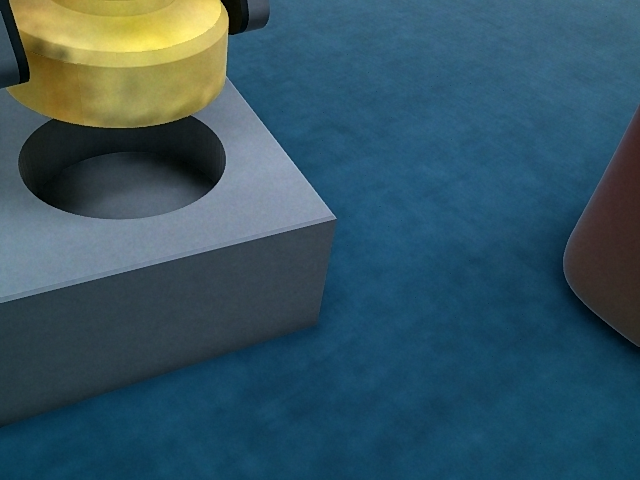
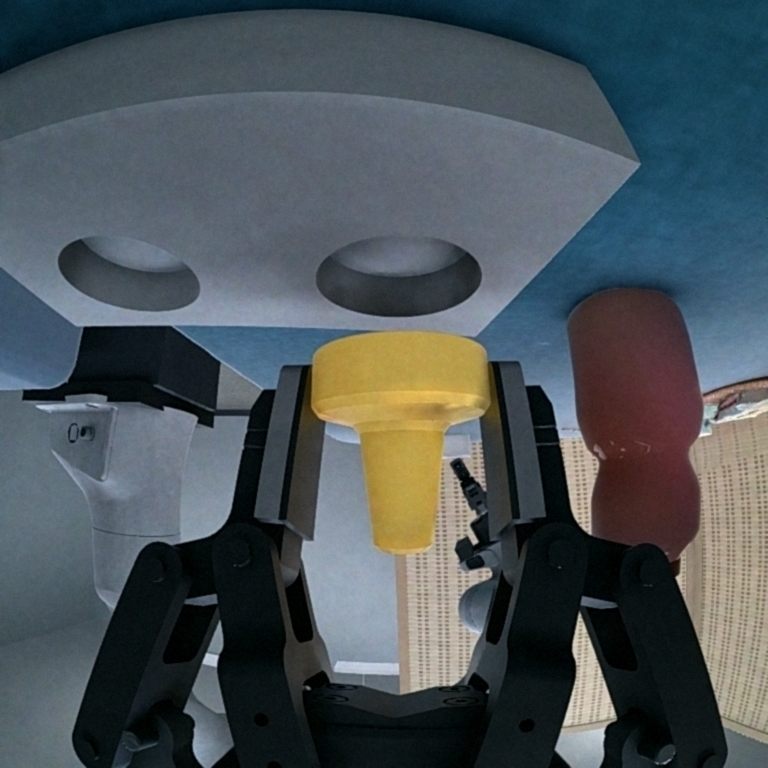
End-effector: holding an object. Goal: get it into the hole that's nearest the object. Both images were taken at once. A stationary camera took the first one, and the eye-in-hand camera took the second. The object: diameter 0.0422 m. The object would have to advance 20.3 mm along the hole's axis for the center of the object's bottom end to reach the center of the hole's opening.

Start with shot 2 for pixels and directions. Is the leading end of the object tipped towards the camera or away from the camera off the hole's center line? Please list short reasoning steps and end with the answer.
If it were straight, the object would be seen about 72° from end-on
It's seen about 75° from end-on
Its rear end leans 75 - 72 = 3° away from the camera, so its leading end points towards the camera
So: Towards
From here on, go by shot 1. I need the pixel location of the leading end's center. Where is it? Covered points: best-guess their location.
x=118, y=69
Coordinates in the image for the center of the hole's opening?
x=126, y=154
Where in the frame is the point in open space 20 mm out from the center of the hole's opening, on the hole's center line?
x=118, y=70
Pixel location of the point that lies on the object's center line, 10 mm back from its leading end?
x=114, y=21
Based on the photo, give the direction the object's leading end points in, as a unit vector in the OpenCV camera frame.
[-0.16, 0.70, 0.69]
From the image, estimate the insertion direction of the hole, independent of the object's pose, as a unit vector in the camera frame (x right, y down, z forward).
[-0.12, 0.74, 0.67]
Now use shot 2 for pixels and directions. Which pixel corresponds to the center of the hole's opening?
x=399, y=283
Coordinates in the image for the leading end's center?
x=400, y=357
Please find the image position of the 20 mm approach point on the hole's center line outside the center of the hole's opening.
x=400, y=356
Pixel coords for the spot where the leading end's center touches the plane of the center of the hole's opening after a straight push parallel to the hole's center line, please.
x=398, y=283
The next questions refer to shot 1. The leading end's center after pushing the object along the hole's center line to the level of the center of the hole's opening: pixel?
x=126, y=154
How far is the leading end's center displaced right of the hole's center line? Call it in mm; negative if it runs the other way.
-0.1
